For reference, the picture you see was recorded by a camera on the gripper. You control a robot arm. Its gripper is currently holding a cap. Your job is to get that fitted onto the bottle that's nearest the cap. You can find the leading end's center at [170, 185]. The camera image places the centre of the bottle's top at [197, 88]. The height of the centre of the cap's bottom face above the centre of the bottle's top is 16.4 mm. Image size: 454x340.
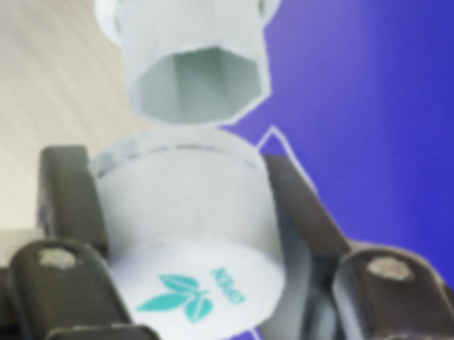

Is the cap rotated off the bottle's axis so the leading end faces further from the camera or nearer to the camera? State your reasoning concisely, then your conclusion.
Leading end at [170, 185]
20 mm back along its center line: [184, 293]
If it were straight, that would be at [181, 300]
The difference has a component of 6.3 px nearer to the camera
At about 3.0 px/mm, that's 6.3 / 3.0 = 2.1 mm
Its back end leans asin(2.1 / 20) = 6° that way, so its leading end points further from the camera
Answer: Further
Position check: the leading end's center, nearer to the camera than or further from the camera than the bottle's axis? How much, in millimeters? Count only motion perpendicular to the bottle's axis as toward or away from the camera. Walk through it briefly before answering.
Leading end at [170, 185], bottle at [197, 88]
Gap along the axis ≈ 16.4 mm
Pushed straight on, it lands at [162, 101]
Its miss has a component of 8.9 px further from the camera
Scale that way ≈ 3.63 px/mm
Offset = 8.9 / 3.63 = 2.5 mm
Answer: Further, 2.5 mm
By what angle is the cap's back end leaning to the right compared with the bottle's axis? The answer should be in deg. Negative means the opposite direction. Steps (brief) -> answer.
Leading end at [170, 185]
20 mm back along its center line: [184, 293]
If it were straight, that would be at [181, 300]
The difference has a component of 3.6 px to the right
At about 6.94 px/mm, that's 3.6 / 6.94 = 0.5 mm
Its back end leans asin(0.5 / 20) = 1° that way, so its leading end points to the left
Answer: 1
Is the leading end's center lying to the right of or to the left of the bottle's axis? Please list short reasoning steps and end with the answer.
Leading end at [170, 185], bottle at [197, 88]
Gap along the axis ≈ 16.4 mm
Pushed straight on, it lands at [162, 101]
Its miss has a component of 36.3 px to the left
Scale that way ≈ 6.17 px/mm
Offset = 36.3 / 6.17 = 5.9 mm
Answer: Left
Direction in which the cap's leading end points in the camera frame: [0.00, -0.78, 0.63]
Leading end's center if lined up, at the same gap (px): [207, 173]
